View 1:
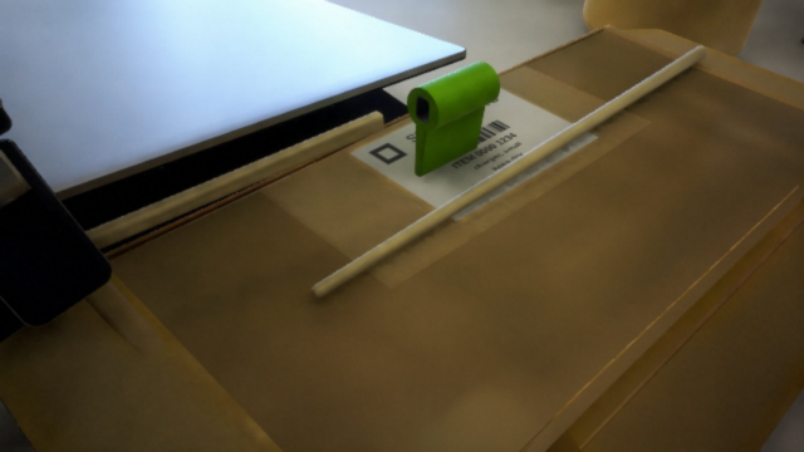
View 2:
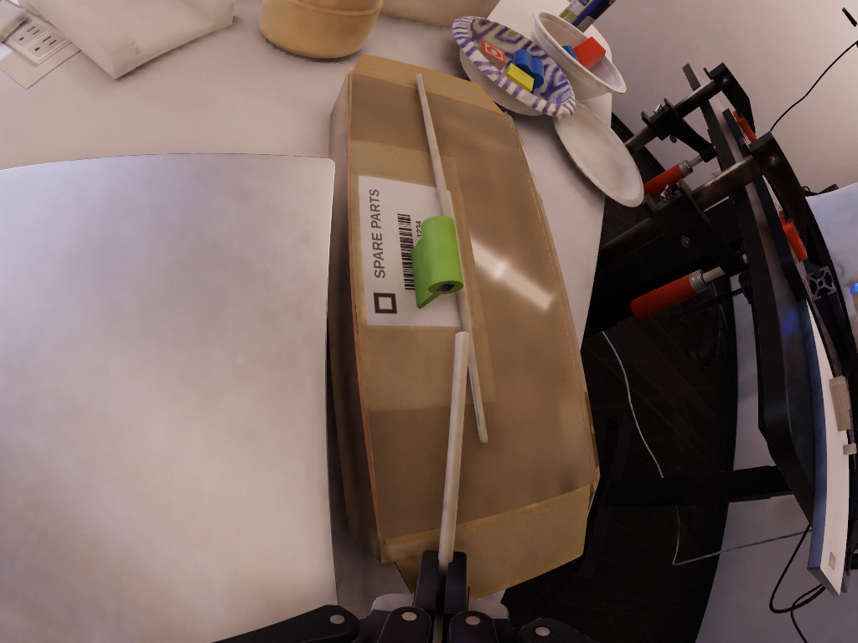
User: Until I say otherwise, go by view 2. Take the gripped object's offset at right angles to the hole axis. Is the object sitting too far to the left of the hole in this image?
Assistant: No
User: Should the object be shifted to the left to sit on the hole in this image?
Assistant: Yes
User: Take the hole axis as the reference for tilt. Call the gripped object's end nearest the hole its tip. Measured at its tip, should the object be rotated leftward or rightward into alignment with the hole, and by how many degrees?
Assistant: Leftward, 10°
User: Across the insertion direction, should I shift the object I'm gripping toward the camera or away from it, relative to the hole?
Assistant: I should shift it away from the camera.
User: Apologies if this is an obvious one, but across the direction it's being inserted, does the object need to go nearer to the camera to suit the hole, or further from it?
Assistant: further
